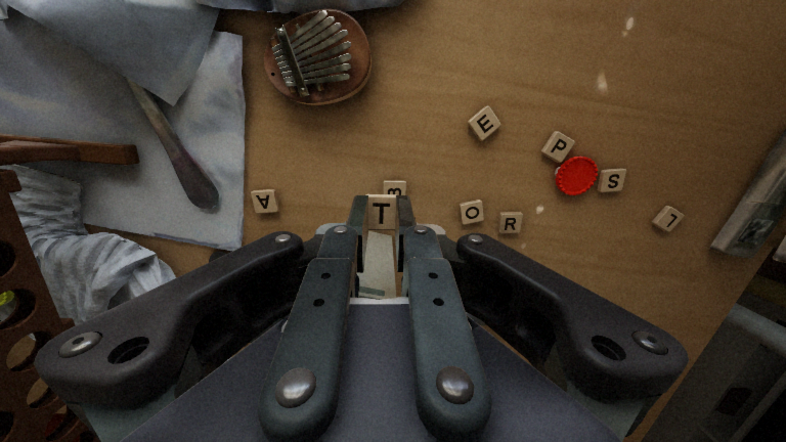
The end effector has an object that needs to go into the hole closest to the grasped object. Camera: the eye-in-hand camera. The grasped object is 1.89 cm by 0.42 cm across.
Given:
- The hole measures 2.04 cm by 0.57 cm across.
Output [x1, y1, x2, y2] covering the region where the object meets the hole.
[290, 170, 450, 330]
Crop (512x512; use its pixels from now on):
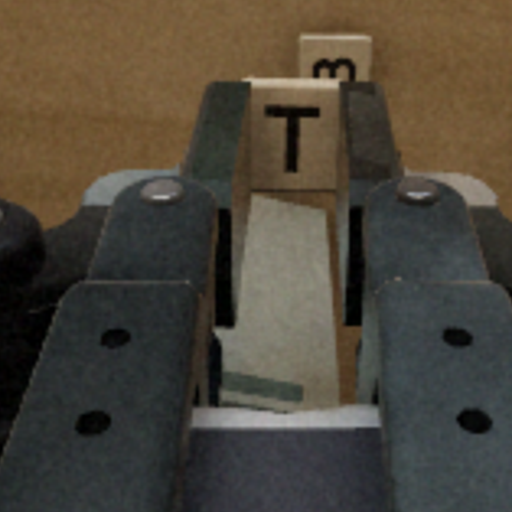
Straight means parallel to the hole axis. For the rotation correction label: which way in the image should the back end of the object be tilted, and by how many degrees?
Right, 12°
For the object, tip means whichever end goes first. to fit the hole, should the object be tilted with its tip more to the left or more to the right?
left
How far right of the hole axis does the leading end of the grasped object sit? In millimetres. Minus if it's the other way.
0.0
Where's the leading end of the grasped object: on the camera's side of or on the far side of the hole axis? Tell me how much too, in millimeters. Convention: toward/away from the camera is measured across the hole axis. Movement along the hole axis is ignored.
Far side, 6.3 mm
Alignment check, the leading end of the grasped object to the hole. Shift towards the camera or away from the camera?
Towards
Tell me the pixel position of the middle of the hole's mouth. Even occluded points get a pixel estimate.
[245, 384]
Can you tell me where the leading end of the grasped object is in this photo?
[292, 190]
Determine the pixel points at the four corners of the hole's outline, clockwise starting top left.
[190, 364], [302, 384], [302, 404], [186, 383]
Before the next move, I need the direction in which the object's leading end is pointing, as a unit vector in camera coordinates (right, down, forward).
[-0.03, 0.96, 0.27]
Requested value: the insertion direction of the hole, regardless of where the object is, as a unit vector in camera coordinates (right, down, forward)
[-0.24, 0.92, 0.32]
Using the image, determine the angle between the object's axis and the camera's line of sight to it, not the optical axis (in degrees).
72°
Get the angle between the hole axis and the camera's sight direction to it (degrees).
56°
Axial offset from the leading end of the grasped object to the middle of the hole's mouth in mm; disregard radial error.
35.1 mm
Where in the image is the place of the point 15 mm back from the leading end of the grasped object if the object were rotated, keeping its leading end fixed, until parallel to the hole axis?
[313, 107]
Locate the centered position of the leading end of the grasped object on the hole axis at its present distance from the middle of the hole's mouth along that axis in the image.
[289, 204]
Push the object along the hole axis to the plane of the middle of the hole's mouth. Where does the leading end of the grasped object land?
[250, 364]
